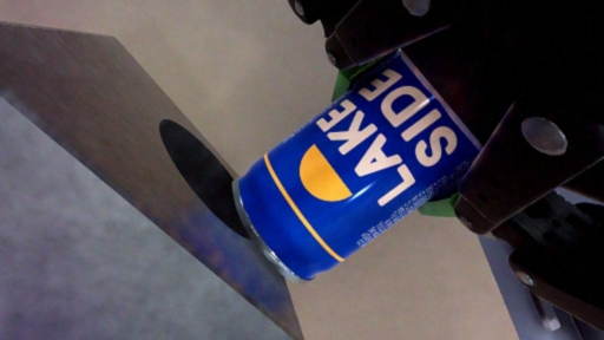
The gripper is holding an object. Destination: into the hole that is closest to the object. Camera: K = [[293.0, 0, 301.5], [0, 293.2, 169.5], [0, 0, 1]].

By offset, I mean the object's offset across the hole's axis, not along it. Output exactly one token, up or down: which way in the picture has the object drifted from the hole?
down
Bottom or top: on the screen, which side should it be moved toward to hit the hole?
top
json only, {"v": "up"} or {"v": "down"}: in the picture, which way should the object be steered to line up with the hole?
{"v": "up"}
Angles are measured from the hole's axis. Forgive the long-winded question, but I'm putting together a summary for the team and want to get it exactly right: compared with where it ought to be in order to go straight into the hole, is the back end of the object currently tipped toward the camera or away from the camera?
Toward
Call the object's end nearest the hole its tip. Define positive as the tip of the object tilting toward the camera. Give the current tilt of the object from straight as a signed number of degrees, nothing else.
-4.6
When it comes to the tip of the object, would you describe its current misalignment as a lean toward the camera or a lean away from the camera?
Away
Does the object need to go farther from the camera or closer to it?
Closer to the camera, by 12.0 mm.
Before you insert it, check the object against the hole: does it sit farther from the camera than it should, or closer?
Farther
